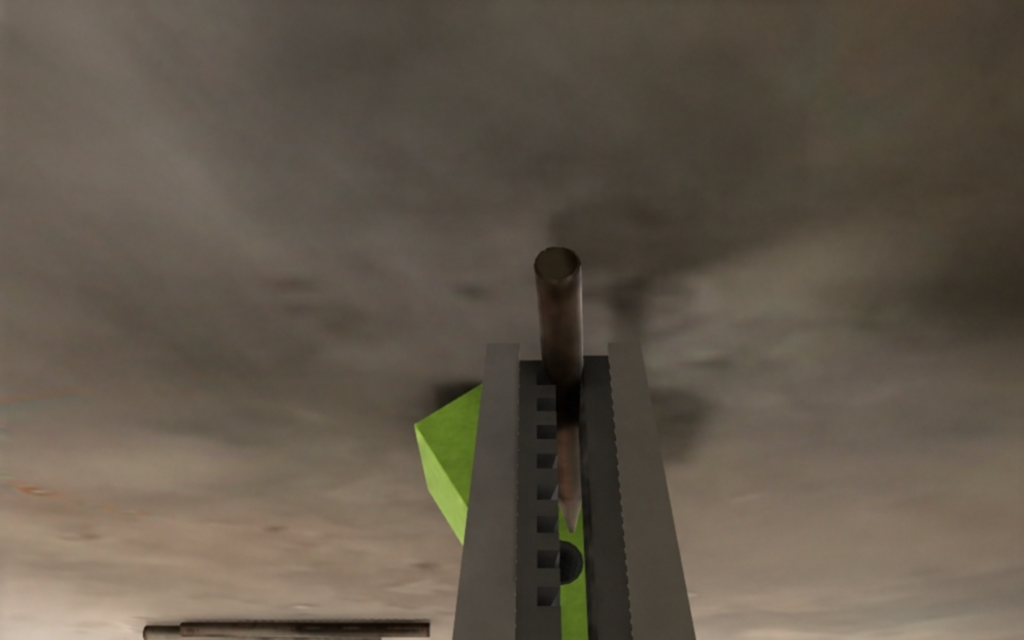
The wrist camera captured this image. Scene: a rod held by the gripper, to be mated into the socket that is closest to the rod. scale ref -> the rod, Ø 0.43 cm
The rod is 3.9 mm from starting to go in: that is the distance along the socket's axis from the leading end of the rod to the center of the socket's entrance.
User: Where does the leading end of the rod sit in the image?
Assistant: [571, 530]
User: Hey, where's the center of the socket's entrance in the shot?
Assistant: [560, 562]
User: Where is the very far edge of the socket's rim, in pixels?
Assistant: [563, 543]
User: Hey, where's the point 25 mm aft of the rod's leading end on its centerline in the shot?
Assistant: [567, 453]
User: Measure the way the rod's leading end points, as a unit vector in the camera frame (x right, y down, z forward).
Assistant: [0.07, 0.54, 0.84]
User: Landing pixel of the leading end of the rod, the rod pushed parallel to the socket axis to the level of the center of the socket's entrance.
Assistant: [570, 538]
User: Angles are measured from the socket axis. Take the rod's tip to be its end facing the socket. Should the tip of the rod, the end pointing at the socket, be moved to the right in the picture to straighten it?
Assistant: No
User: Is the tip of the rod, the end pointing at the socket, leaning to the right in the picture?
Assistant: Yes
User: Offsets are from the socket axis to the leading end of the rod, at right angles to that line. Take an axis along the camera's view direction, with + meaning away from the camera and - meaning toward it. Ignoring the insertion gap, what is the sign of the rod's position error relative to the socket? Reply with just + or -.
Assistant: +
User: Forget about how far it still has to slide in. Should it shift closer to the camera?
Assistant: Yes
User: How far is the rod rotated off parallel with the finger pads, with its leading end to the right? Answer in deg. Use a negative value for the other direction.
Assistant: 2.6
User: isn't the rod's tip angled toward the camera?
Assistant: yes
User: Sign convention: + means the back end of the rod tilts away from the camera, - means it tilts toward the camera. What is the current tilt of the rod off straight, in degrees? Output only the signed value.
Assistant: +5.0
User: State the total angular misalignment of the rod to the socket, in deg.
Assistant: 6.8
